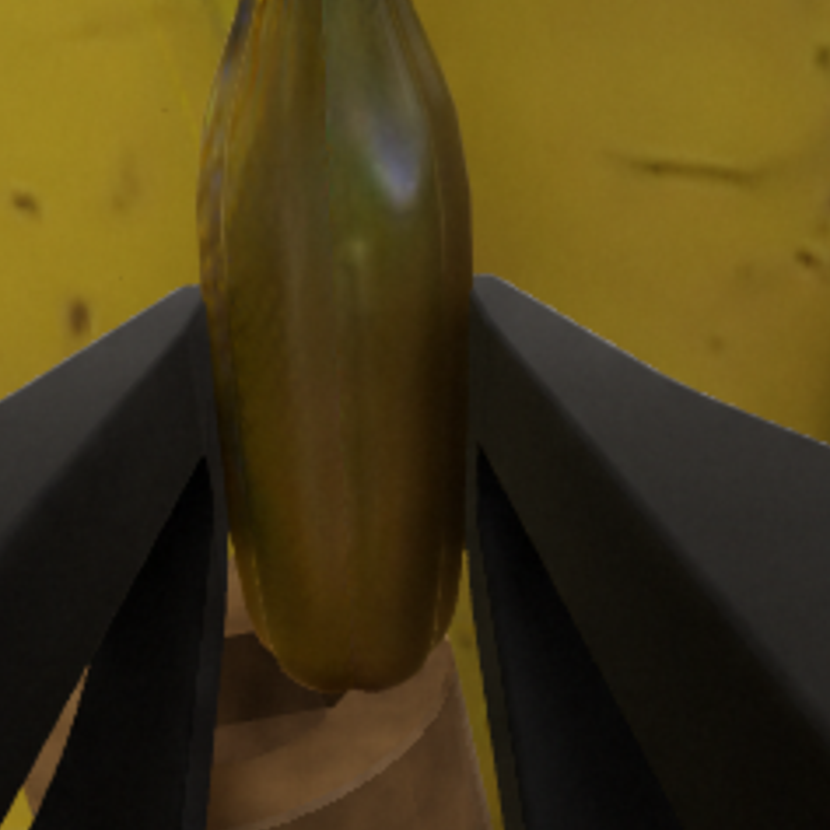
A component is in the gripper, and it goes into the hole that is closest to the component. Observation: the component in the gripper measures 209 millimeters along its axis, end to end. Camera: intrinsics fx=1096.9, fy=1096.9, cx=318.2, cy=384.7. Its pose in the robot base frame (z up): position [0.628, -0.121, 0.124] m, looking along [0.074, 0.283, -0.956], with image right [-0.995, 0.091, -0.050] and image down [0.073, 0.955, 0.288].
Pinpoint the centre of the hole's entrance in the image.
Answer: (235, 688)
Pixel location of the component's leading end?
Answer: (356, 653)
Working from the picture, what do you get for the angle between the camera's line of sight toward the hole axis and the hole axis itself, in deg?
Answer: 61 deg
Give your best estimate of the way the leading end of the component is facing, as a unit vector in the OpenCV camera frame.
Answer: [0.07, 0.90, 0.44]
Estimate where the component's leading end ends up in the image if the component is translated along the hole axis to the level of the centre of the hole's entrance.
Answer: (361, 676)
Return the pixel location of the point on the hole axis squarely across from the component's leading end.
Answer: (229, 666)
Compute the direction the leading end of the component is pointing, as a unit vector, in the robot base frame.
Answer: [0.03, 0.99, -0.16]
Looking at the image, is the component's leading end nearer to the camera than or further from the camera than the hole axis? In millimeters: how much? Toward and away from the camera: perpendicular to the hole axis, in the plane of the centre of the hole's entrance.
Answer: nearer, 4.3 mm
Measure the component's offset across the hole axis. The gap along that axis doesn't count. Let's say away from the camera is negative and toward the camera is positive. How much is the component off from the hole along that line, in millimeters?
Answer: +4.3 mm
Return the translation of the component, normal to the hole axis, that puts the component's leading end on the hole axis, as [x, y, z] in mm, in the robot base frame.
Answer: [11.8, 1.7, -1.9]
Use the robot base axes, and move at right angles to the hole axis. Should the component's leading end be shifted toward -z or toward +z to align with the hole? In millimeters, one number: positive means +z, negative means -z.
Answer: -1.9
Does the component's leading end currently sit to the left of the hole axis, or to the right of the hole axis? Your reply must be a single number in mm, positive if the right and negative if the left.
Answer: 11.3
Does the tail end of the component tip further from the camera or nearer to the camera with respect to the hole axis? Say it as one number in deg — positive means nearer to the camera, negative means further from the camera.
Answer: 11
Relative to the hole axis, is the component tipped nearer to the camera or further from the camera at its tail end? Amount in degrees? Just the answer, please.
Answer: nearer, 11 deg
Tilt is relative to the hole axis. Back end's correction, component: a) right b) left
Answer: b
